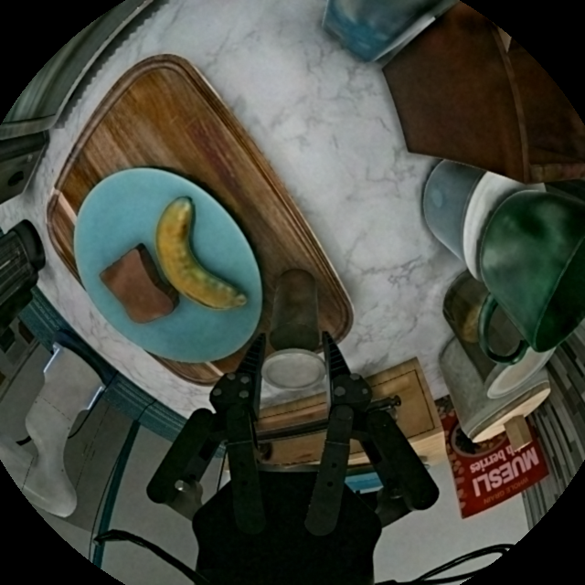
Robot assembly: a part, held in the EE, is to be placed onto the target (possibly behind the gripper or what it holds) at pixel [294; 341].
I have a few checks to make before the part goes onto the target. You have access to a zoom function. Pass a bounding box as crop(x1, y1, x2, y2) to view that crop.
crop(250, 300, 370, 420)
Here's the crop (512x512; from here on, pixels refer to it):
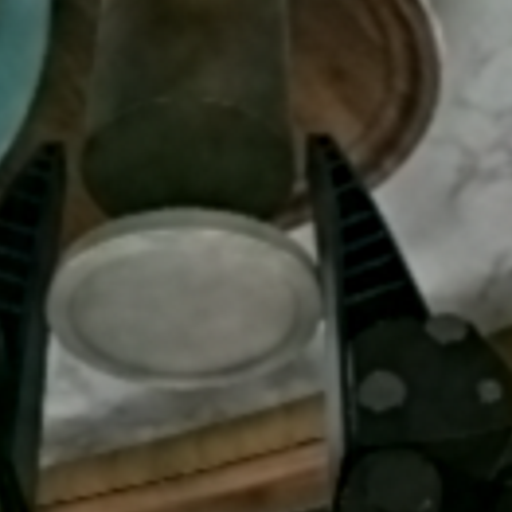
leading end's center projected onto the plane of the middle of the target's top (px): (190, 160)
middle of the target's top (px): (187, 178)
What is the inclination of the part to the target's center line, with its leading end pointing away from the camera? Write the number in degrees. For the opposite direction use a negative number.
0
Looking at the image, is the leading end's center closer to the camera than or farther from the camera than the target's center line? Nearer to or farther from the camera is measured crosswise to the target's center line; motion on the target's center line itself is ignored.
closer
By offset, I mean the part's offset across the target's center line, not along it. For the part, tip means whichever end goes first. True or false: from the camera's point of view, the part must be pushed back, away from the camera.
True
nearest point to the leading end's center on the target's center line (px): (182, 311)
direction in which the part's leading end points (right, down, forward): [0.01, -0.58, 0.82]
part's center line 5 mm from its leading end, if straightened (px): (184, 320)
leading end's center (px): (185, 294)
